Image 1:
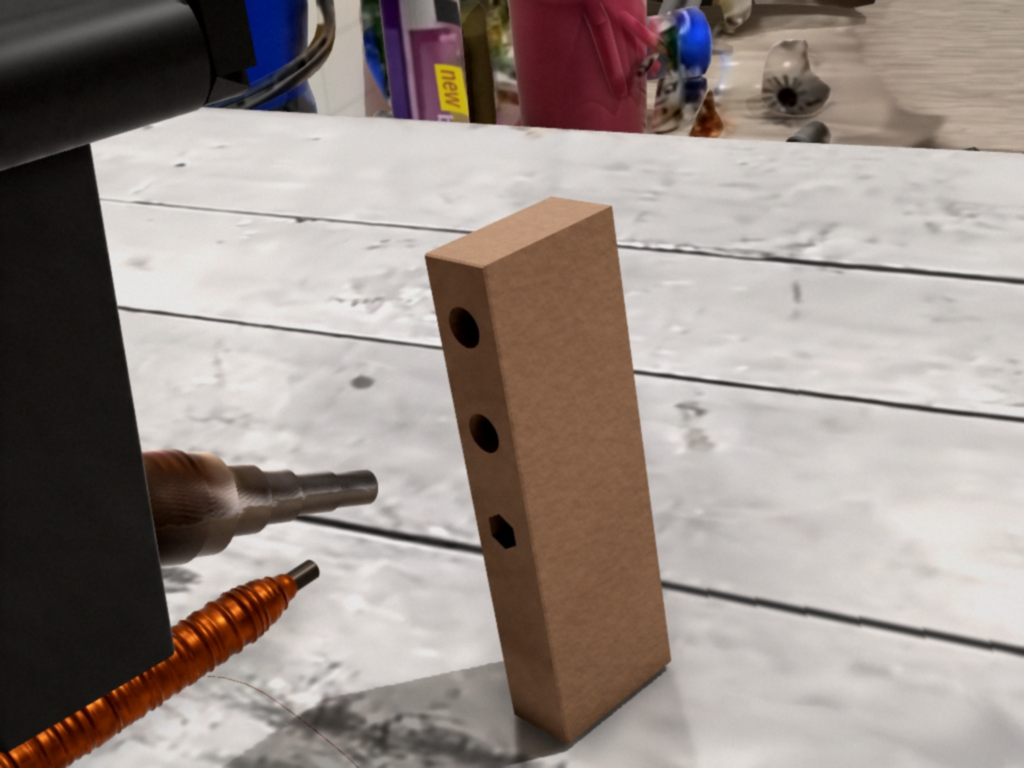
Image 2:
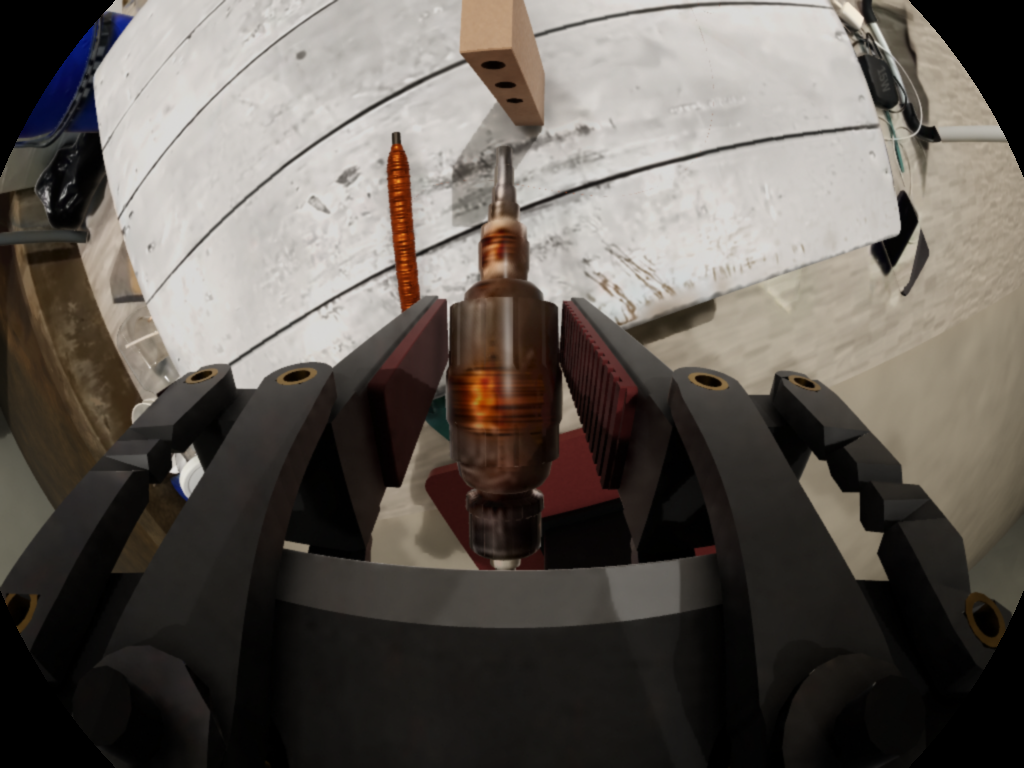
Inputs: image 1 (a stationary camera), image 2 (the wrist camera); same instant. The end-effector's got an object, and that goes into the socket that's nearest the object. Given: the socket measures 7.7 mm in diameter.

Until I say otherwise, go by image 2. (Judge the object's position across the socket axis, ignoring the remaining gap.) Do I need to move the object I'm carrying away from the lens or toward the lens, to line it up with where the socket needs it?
I need to move it away from the lens.
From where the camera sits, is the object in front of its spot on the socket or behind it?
in front
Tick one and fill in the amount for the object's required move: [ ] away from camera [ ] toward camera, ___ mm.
Away from camera, 2.6 mm
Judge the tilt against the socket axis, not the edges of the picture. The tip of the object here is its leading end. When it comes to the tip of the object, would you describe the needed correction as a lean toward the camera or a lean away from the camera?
Toward
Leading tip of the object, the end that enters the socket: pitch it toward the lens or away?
Toward the lens
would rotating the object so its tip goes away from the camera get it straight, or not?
no
